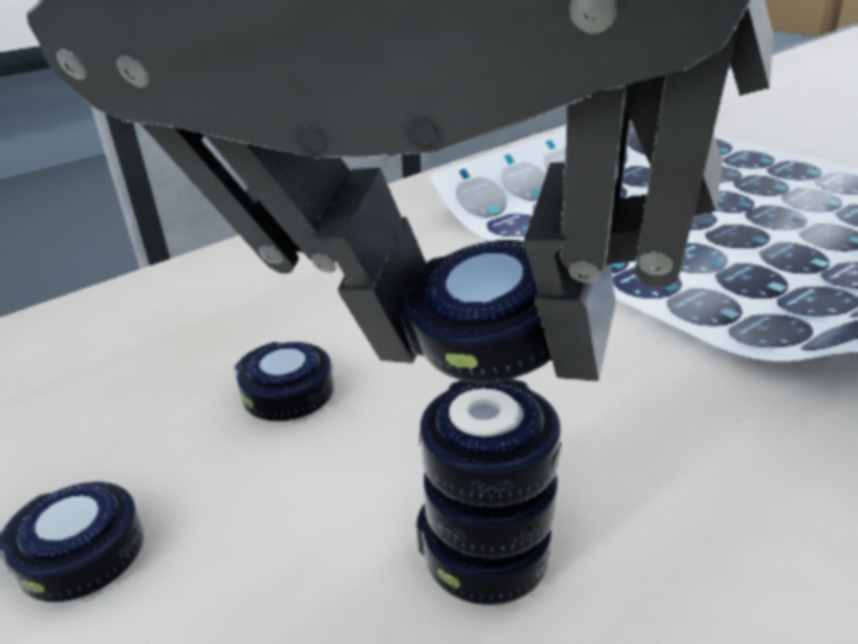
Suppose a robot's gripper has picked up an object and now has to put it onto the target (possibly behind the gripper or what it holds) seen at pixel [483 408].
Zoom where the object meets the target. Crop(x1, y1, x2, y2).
crop(390, 170, 690, 470)
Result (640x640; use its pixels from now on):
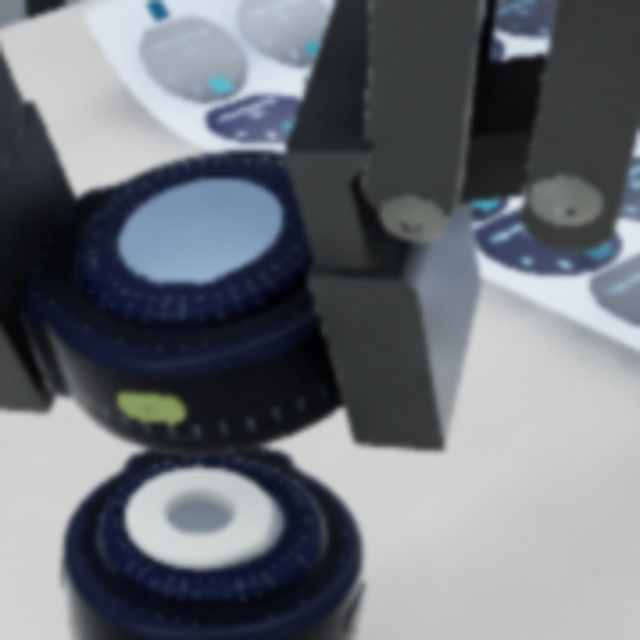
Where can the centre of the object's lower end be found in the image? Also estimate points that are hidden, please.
(217, 336)
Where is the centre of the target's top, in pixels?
(199, 509)
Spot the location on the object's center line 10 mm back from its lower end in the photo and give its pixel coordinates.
(194, 248)
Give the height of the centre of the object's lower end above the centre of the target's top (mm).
20.4 mm
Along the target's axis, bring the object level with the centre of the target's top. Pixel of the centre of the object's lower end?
(219, 518)
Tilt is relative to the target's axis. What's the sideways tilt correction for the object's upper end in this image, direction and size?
Right, 11°
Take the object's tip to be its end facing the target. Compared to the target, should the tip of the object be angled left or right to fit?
Left.
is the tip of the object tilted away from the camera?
yes
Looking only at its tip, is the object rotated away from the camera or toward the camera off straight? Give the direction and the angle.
Away from the camera, 9°
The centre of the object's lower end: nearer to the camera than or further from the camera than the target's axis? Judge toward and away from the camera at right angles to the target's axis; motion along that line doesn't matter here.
nearer
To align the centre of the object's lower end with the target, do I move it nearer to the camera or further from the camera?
further
